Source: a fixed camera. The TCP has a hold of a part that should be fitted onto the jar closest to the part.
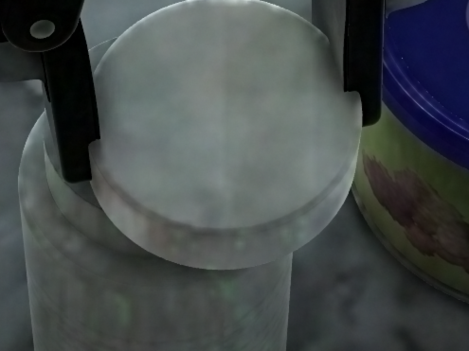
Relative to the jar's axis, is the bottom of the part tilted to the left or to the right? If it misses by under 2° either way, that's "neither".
neither
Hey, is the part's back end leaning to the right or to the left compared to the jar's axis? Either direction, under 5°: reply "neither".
neither
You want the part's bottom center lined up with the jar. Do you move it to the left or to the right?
Left
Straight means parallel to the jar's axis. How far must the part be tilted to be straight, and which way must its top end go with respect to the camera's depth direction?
5 degrees, top end away from the camera
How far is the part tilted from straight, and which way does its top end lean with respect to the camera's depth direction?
5 degrees, top end toward the camera
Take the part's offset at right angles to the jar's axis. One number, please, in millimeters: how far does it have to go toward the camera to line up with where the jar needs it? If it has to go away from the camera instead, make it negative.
-9.6 mm
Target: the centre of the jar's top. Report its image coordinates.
[157, 123]
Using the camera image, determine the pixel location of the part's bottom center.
[221, 149]
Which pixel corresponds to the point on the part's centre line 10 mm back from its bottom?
[223, 121]
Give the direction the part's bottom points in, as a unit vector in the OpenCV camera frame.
[-0.05, 0.51, 0.86]
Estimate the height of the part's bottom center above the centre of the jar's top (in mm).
6.6
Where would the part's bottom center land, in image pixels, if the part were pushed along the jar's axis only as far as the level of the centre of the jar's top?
[221, 169]
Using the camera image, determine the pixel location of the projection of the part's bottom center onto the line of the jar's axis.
[157, 102]
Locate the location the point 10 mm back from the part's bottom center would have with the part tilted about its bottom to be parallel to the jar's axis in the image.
[222, 117]
